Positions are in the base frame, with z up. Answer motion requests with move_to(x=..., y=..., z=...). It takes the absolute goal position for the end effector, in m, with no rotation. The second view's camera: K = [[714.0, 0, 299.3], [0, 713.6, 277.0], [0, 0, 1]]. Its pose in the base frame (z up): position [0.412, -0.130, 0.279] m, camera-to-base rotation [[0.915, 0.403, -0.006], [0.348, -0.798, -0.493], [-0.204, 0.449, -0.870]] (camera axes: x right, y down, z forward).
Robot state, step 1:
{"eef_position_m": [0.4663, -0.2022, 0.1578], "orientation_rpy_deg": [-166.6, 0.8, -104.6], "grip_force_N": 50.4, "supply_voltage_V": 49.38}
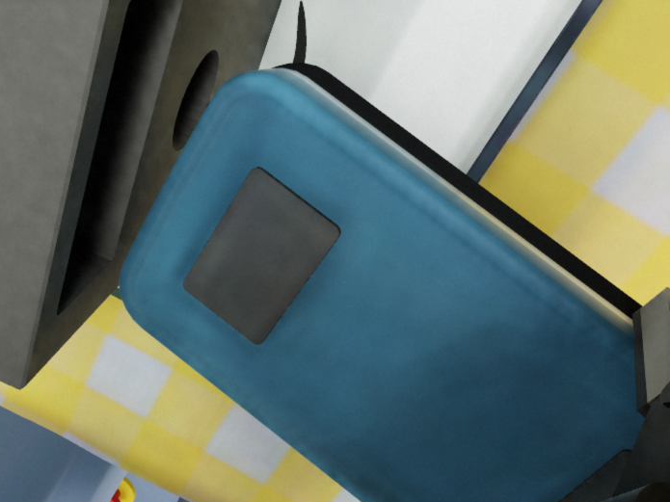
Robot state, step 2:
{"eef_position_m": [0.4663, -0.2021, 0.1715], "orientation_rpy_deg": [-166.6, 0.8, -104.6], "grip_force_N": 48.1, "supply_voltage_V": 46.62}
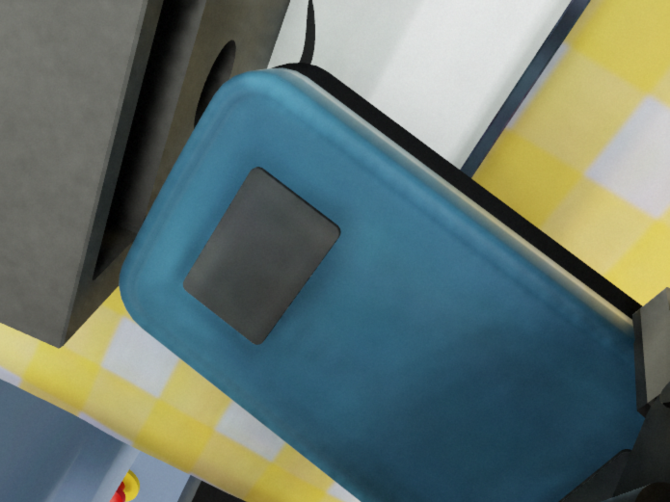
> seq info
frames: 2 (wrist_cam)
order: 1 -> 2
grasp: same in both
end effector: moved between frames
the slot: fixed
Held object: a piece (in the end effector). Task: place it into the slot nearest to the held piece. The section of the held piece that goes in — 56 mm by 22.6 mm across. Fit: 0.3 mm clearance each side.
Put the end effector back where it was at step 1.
move_to(x=0.4663, y=-0.2022, z=0.1578)

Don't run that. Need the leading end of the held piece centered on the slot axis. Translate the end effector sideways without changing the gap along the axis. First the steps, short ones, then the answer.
Now at [0.4663, -0.2021, 0.1715]
Move by [0.0000, 0.0028, -0.0015]
x: 0.4663 + 0.0000 = 0.4663
y: -0.2021 + 0.0028 = -0.1993
z: 0.1715 - 0.0015 = 0.1700
=> move_to(x=0.4663, y=-0.1993, z=0.1700)
